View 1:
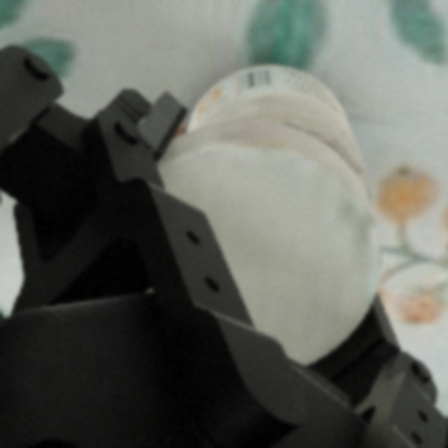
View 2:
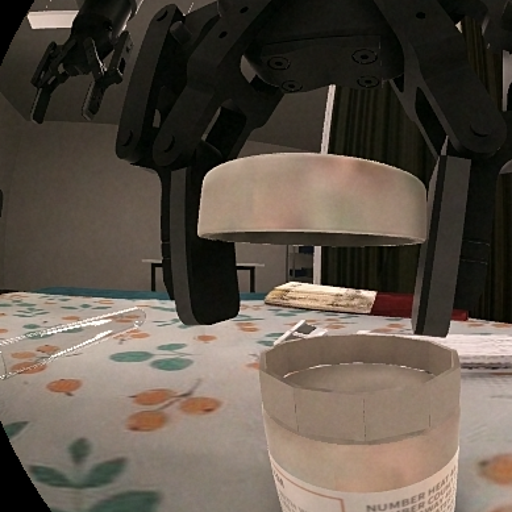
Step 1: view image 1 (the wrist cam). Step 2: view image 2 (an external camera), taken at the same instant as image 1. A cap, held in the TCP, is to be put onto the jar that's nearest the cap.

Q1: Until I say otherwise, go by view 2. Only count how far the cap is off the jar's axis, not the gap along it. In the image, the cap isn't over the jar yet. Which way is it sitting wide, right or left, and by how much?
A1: Left, 11 mm
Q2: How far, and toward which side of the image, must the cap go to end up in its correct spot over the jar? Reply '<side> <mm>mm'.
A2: right 11mm
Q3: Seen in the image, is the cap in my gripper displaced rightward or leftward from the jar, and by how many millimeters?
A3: Leftward, 11 mm
